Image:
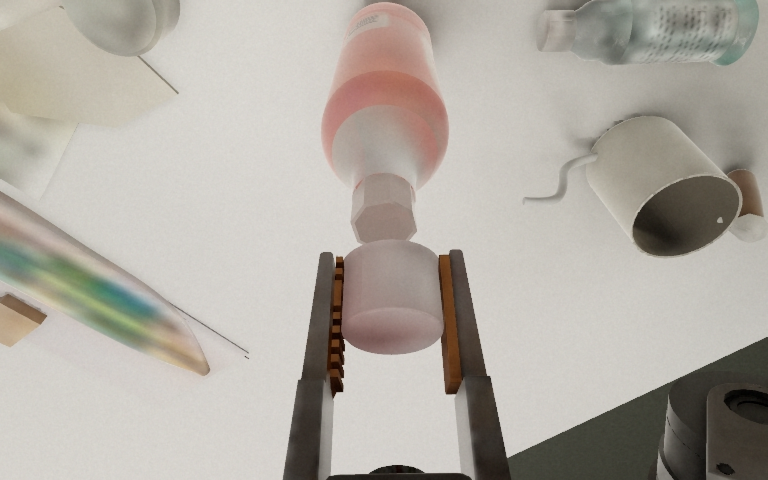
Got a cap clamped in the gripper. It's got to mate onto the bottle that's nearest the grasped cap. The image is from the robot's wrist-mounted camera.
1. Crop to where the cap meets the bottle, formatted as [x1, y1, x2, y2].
[280, 170, 490, 380]
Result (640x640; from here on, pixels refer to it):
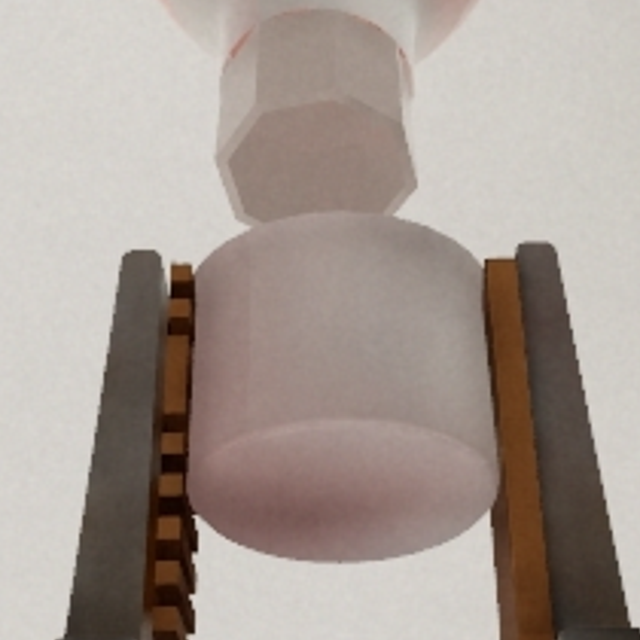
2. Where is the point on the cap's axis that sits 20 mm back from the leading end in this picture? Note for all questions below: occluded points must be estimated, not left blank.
[342, 478]
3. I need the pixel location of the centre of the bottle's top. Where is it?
[316, 172]
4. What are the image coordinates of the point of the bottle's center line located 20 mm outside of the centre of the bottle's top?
[316, 283]
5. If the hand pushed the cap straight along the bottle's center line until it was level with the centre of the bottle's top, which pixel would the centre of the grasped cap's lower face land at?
[336, 158]
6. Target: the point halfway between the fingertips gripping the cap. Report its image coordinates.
[338, 291]
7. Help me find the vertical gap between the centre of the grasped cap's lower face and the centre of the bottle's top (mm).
25.8 mm
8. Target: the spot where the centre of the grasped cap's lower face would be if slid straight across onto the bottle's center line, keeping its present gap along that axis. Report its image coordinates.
[316, 320]
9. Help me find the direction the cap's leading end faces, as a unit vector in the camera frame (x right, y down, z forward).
[-0.01, -0.79, 0.61]
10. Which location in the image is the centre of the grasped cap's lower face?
[338, 304]
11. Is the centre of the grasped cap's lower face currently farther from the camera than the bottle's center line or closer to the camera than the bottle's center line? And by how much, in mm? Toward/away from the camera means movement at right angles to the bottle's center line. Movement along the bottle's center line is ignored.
Closer, 2.1 mm
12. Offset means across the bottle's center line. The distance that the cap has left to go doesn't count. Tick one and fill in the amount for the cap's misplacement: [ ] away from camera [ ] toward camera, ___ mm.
Toward camera, 2.1 mm
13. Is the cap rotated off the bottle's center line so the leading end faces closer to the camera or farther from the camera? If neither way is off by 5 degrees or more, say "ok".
Closer
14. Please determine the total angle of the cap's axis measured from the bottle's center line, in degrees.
13.8 degrees
